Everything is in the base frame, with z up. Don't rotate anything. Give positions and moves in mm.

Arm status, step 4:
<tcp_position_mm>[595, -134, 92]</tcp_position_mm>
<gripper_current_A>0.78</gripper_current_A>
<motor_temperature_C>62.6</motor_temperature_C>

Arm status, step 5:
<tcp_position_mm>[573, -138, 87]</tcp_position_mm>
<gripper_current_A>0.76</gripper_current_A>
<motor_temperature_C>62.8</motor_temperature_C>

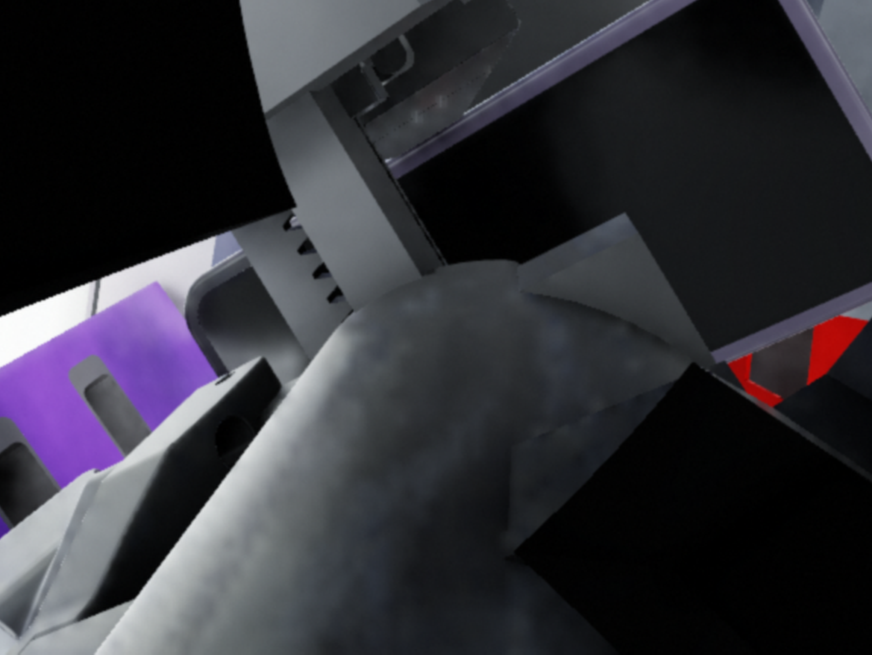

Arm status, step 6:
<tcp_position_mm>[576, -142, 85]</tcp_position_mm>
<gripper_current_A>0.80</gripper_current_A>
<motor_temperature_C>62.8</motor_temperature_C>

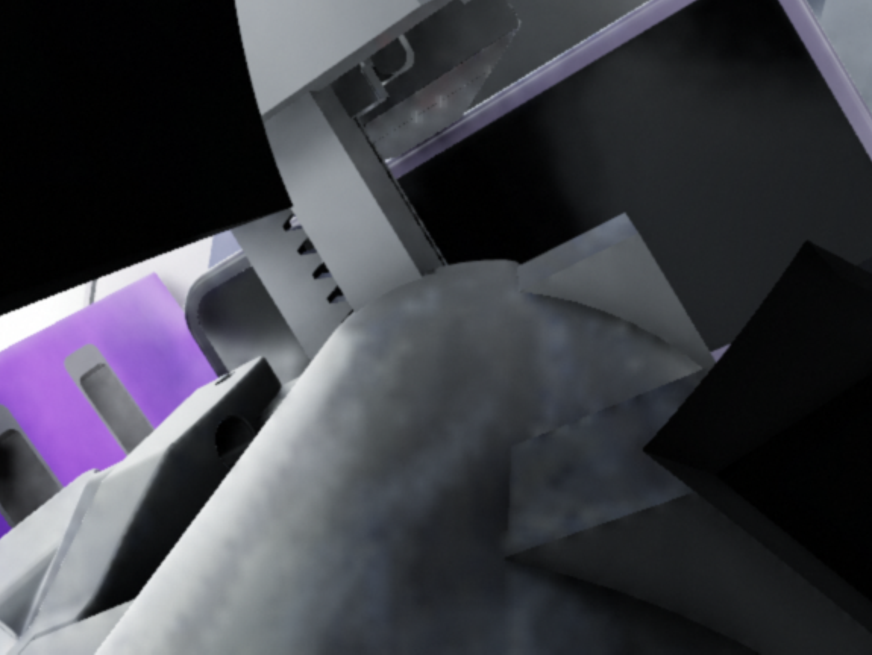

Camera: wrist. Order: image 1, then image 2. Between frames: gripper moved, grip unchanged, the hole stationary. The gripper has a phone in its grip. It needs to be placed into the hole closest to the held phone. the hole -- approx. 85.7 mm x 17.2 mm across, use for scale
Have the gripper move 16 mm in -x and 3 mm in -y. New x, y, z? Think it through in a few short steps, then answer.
Now at [576, -142, 85]
Move by [-16, -3, 0]
x: 576 - 16 = 560
y: -142 - 3 = -145
z: 85 + 0 = 85
Answer: [560, -145, 85]
